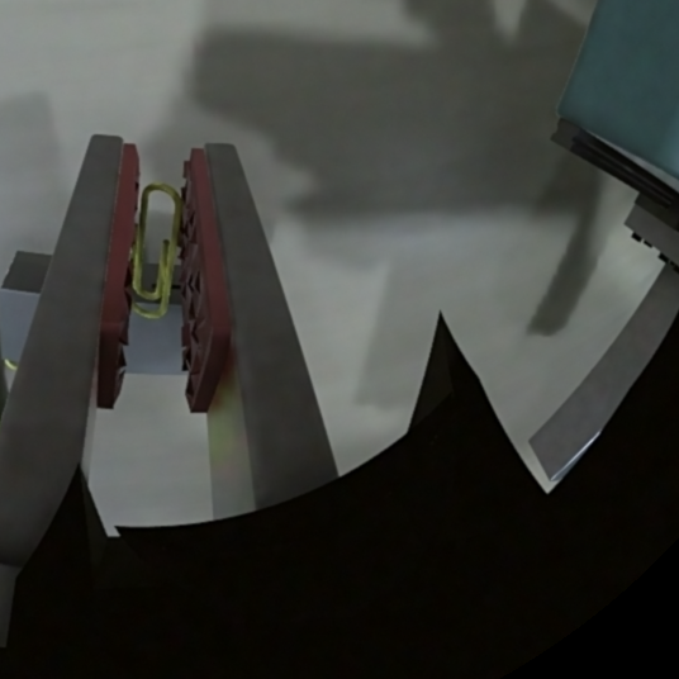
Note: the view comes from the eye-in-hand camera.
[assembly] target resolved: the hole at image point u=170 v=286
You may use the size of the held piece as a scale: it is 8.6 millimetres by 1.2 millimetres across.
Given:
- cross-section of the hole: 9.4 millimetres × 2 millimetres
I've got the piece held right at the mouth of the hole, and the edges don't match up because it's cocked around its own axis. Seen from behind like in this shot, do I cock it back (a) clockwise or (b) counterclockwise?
b

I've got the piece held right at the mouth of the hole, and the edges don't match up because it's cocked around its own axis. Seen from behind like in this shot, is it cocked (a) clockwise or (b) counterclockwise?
a

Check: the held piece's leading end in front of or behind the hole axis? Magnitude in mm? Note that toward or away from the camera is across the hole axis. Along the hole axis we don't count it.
16.2 mm in front

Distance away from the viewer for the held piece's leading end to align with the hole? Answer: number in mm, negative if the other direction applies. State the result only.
+16.2

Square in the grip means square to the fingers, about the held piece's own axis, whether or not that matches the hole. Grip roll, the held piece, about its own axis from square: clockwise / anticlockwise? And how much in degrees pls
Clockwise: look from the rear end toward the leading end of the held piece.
24 degrees clockwise

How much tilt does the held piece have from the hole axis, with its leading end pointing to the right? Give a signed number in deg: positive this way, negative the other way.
-1

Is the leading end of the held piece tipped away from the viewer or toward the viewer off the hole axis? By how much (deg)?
14 degrees away

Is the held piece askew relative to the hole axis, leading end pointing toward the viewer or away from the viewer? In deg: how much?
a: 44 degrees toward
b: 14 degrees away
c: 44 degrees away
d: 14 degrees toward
b

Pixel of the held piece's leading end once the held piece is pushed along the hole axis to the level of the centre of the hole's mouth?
(143, 325)

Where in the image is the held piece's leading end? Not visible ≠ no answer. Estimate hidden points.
(144, 315)
